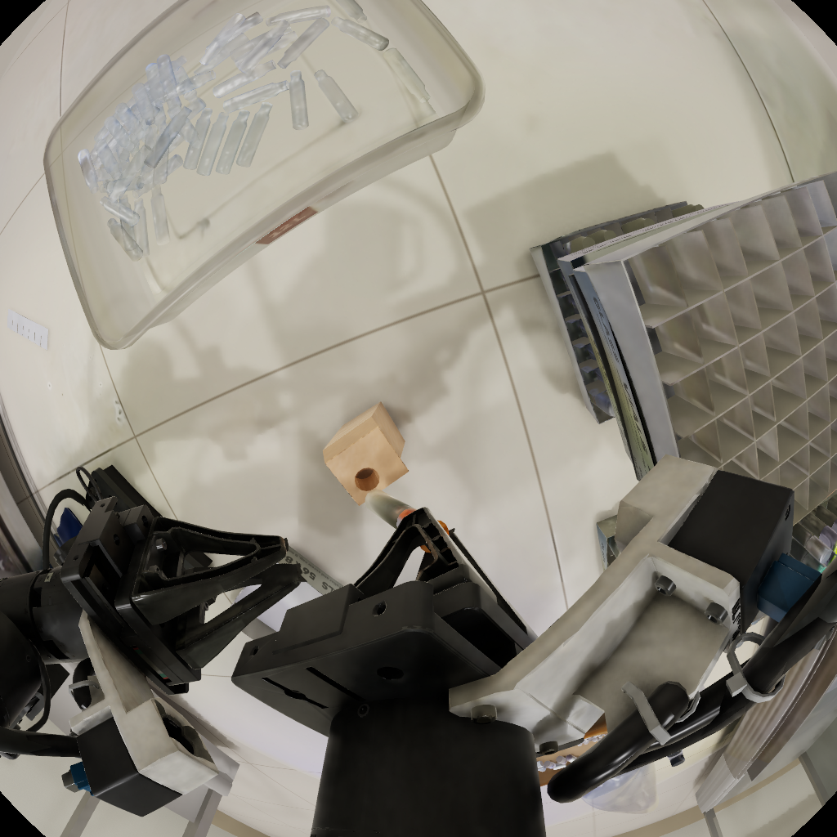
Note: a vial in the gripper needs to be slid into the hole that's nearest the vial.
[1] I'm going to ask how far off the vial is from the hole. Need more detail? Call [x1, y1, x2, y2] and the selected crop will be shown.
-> [320, 430, 460, 570]
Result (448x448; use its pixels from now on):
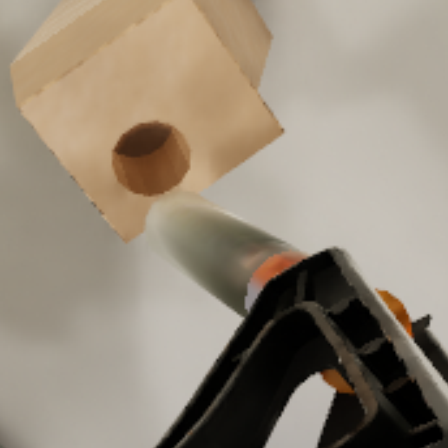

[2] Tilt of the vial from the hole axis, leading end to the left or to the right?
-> left

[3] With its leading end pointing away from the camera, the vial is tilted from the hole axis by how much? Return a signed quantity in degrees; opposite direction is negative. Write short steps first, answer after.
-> Leading end at (177,224)
30 mm back along its center line: (233,260)
If it were straight, that would be at (209,298)
The difference has a component of 22.5 px nearer to the camera
At about 4.82 px/mm, that's 22.5 / 4.82 = 4.7 mm
Its rear end leans asin(4.7 / 30) = 9° that way, so its leading end points further from the camera
=> 9
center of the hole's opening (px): (151,159)
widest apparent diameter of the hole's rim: 81 px
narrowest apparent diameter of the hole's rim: 73 px
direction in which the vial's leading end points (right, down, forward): [-0.43, -0.02, 0.90]
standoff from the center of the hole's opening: 32.3 mm
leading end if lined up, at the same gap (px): (179,222)
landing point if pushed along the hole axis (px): (150,161)
